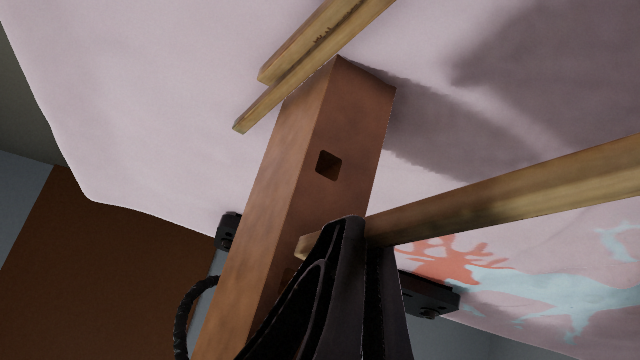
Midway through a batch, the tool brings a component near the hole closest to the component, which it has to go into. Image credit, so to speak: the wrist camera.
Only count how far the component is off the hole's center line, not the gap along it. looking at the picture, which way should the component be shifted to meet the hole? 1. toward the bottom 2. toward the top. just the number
1

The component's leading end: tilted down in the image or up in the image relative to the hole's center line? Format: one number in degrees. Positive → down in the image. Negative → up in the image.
-1.2

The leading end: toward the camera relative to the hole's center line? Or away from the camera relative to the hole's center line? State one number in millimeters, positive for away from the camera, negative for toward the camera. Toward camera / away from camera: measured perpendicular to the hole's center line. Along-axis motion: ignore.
2

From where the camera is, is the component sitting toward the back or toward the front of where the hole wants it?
back

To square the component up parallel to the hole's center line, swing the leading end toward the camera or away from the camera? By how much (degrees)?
0.3° toward

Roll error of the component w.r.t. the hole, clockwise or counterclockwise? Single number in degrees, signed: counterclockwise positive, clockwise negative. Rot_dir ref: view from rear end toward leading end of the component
-2.5

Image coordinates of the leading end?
[304, 250]

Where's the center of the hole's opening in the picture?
[293, 285]

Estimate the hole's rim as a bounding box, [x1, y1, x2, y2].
[276, 266, 310, 305]

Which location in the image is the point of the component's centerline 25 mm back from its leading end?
[350, 238]

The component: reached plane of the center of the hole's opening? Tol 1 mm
No

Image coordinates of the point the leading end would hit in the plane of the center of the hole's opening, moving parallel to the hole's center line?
[292, 253]
